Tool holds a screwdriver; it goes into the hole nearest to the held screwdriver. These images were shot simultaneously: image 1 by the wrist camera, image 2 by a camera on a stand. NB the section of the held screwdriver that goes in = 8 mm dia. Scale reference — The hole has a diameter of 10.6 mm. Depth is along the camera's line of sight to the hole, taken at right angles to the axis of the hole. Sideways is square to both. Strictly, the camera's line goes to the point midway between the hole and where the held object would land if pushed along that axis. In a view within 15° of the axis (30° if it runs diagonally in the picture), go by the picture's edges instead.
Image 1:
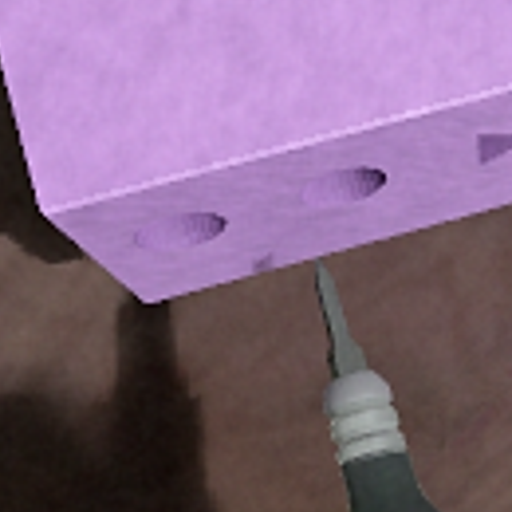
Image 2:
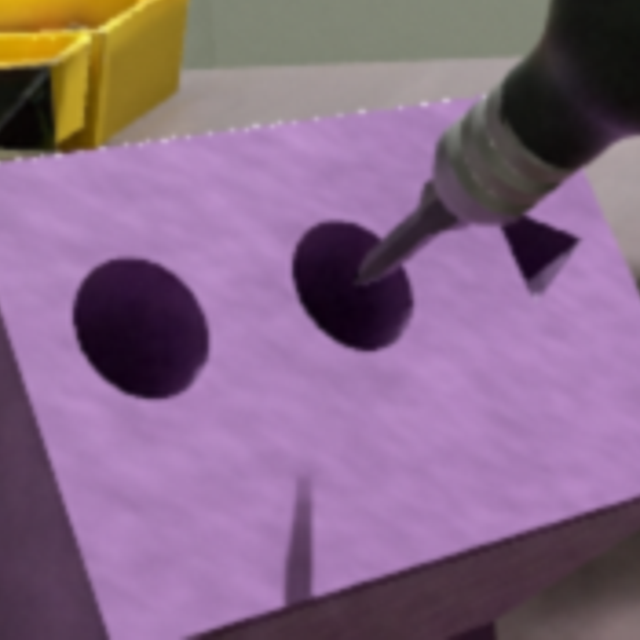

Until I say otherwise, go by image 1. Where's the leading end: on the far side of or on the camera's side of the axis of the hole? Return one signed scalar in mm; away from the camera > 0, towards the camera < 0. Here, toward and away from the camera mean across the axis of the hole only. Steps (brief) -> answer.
Image 1: leading end at [317, 258], hole at [342, 188]
Image 2: leading end at [356, 283], hole at [353, 284]
Let g be the gap along the axis, d the offset away from image 1's camera, and s the offset to the right in image 1
s ≈ -5.0 mm
In image 1 it looks 6.9 mm out along the axis: 0.93 g + 0.37 d + 0.01 s = 6.9
In image 2 it looks 0.0 mm across the axis (down is positive): 0.91 d + 0.42 s = 0.0
Solving: g = 6.6 mm, d = 2.3 mm
=> 2.3
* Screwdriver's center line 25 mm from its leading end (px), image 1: [375, 462]
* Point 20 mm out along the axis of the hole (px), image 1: [390, 350]
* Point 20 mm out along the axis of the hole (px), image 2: [500, 160]
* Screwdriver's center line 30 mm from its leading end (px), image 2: [596, 77]
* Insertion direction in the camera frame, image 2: [-0.55, 0.57, 0.60]
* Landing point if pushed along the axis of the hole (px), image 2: [309, 322]
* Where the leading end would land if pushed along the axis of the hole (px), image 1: [302, 206]
